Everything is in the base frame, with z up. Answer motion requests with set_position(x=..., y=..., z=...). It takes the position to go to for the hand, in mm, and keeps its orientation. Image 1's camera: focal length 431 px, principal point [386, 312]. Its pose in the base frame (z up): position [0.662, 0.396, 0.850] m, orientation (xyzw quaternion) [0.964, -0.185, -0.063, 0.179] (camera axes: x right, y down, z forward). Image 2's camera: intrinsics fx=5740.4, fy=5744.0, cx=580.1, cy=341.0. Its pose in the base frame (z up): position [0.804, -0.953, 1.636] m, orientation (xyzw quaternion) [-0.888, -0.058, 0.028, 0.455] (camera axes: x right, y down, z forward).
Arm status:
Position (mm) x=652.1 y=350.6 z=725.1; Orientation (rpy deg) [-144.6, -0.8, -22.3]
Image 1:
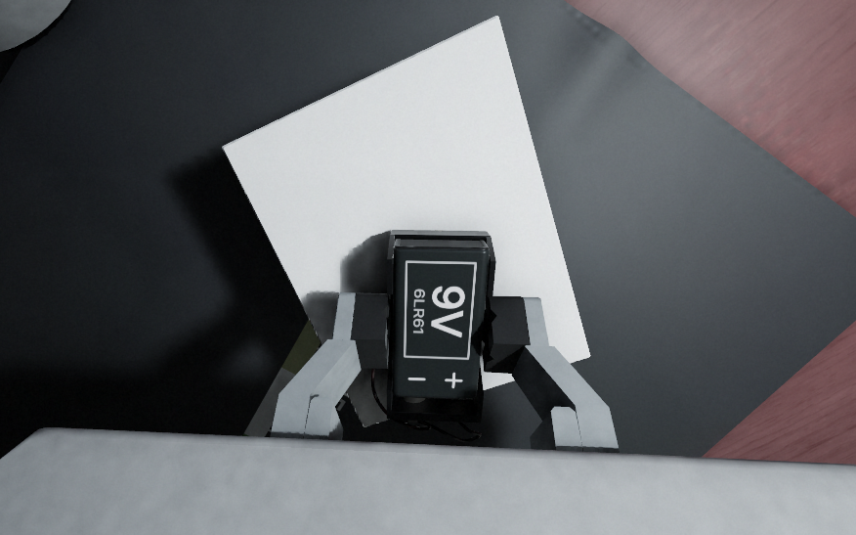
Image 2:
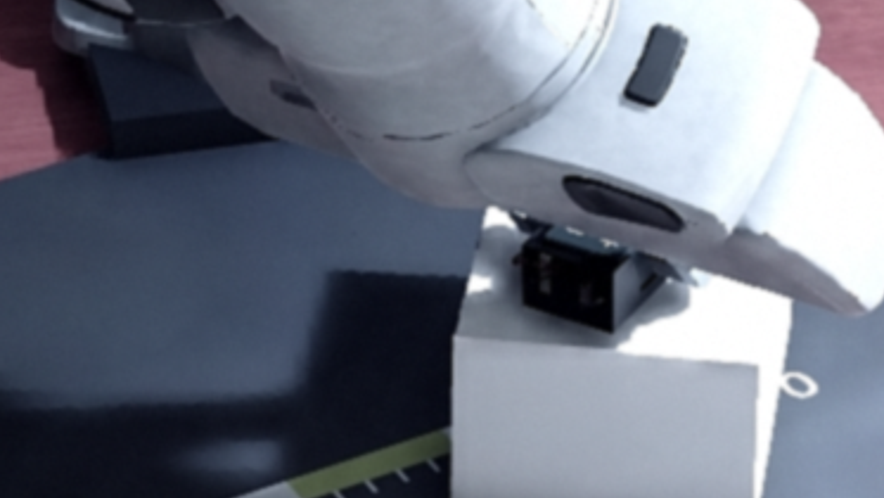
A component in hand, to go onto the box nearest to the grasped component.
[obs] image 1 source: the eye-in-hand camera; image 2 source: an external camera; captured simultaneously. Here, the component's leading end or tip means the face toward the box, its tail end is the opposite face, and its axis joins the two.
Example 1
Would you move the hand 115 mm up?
set_position(x=652.1, y=350.6, z=840.1)
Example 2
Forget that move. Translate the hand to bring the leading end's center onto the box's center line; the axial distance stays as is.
set_position(x=653.5, y=369.2, z=725.1)
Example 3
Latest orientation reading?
[-144.6, -0.8, -22.3]
